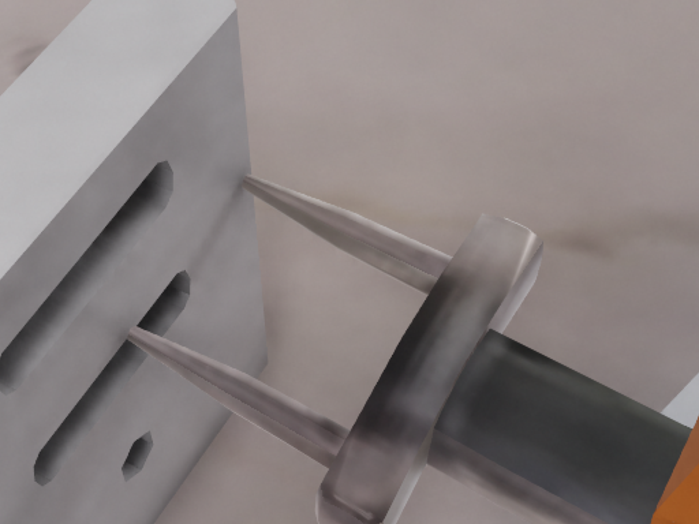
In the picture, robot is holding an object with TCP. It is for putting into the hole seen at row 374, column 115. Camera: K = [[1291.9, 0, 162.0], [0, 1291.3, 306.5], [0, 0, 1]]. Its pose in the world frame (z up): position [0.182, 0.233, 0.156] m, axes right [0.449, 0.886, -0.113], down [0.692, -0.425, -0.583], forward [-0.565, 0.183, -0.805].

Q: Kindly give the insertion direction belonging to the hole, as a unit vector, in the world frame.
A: [-0.87, -0.49, 0.00]

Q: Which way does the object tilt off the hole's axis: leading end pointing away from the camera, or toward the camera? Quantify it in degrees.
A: 4° toward

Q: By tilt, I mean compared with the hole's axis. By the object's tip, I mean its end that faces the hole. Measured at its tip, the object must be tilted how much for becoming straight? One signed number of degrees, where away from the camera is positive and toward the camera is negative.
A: +4°

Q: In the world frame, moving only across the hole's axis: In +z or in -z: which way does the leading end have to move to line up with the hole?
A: -z

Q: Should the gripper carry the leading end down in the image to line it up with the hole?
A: Yes

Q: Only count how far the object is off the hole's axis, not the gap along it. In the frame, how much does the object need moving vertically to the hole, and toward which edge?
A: 15.8 mm, toward the bottom edge

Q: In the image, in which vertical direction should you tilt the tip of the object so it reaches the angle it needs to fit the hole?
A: Down

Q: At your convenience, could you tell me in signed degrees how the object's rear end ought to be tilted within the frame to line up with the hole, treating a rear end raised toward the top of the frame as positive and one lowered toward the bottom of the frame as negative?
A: +2°

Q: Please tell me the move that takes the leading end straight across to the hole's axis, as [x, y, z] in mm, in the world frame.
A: [7.5, -13.4, -4.9]

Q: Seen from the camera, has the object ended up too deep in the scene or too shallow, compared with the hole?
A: Too deep
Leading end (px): (188, 253)
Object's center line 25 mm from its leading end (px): (385, 352)
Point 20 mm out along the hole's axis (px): (270, 454)
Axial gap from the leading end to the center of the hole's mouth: 0.3 mm
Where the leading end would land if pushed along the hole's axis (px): (186, 252)
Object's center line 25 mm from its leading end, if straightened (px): (386, 343)
